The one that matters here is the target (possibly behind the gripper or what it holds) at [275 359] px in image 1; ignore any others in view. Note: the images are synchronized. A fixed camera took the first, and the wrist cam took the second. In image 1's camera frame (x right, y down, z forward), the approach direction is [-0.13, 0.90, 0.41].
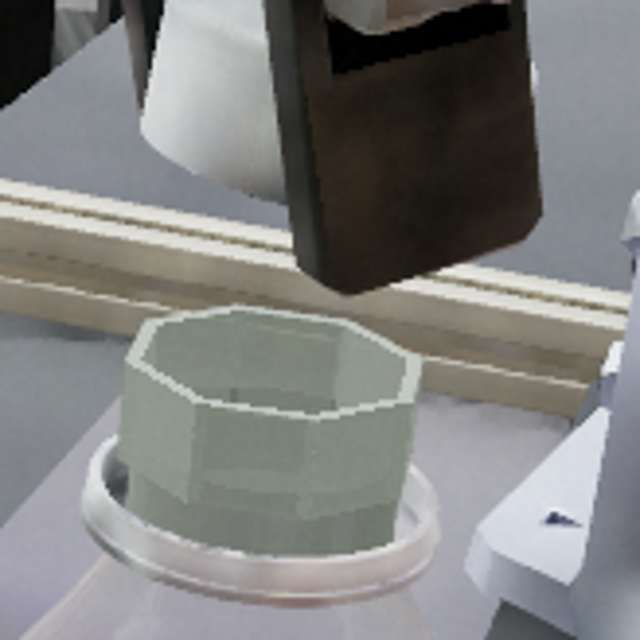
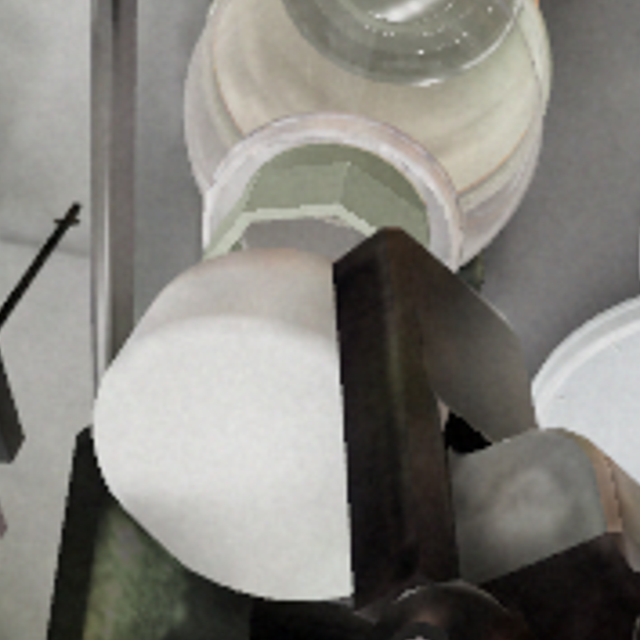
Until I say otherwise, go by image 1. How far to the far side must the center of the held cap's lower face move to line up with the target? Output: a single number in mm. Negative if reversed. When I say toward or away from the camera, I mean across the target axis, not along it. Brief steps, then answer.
Image 1: leading end at [325, 167], target at [275, 359]
Image 2: leading end at [293, 394], target at [312, 304]
Let g be the gap along the axis, d the offset away from image 1's camera, and s the offset to the right in image 1
s ≈ 2.6 mm
In image 1 it looks 18.1 mm out along the axis: 0.93 g + 0.37 d = 18.1
In image 2 it looks 0.6 mm across the axis (right is positive): -0.89 d - 0.46 s = 0.6
Solving: g = 20.3 mm, d = -2.0 mm
Final answer: 2.0
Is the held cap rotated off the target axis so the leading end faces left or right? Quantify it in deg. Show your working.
Leading end at [325, 167]
10 mm back along its center line: [349, 63]
If it were straight, that would be at [337, 63]
The difference has a component of 12.3 px right
At about 11.07 px/mm, that's 12.3 / 11.07 = 1.1 mm
Its rear end leans asin(1.1 / 10) = 6° that way, so its leading end points left
Final answer: 6° left
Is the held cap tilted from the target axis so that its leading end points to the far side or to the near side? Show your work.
If it were straight, the held cap would be seen about 72° from end-on
It's seen about 76° from end-on
Its rear end leans 76 - 72 = 4° to the far side, so its leading end points to the near side
Final answer: near side
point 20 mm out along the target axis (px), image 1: [297, 160]
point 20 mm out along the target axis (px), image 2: [282, 413]
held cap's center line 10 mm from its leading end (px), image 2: [266, 452]
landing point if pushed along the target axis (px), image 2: [323, 284]
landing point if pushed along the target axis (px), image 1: [302, 370]
